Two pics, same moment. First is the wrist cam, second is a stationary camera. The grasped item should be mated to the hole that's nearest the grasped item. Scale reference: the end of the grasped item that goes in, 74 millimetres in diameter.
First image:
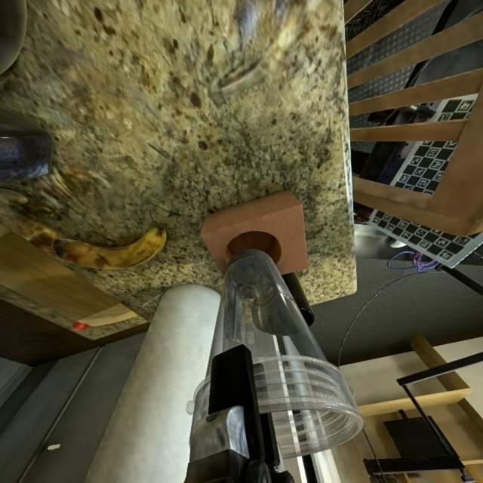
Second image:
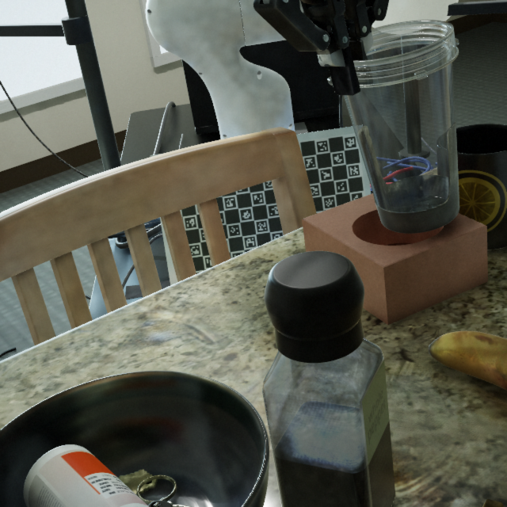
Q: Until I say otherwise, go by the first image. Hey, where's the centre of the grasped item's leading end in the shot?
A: (250, 268)
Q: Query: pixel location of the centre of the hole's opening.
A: (253, 255)
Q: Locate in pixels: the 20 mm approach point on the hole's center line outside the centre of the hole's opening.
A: (254, 265)
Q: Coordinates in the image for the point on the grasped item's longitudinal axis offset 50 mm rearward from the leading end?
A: (254, 295)
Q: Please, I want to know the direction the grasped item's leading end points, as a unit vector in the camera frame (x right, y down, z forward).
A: [-0.05, -0.48, 0.88]
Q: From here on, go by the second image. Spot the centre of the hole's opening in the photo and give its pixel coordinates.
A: (397, 224)
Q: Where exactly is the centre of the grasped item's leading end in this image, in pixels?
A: (420, 215)
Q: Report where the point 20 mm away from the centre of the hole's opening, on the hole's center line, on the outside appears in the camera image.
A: (396, 204)
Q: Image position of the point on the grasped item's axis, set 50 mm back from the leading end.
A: (411, 164)
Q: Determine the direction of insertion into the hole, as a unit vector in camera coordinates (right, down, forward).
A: [0.14, 0.88, 0.45]
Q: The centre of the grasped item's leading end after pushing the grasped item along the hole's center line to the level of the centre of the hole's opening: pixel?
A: (420, 222)
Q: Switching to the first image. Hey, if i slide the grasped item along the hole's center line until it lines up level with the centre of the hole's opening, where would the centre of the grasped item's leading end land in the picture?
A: (249, 265)
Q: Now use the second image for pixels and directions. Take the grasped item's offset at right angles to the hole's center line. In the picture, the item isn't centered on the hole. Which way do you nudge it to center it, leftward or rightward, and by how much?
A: Leftward, 20.1 mm
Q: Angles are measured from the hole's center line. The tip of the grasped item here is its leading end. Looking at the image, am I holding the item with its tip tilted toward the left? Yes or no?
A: No
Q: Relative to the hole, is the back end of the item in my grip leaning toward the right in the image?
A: No
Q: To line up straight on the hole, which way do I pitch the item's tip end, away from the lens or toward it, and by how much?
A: Toward the lens, 2°
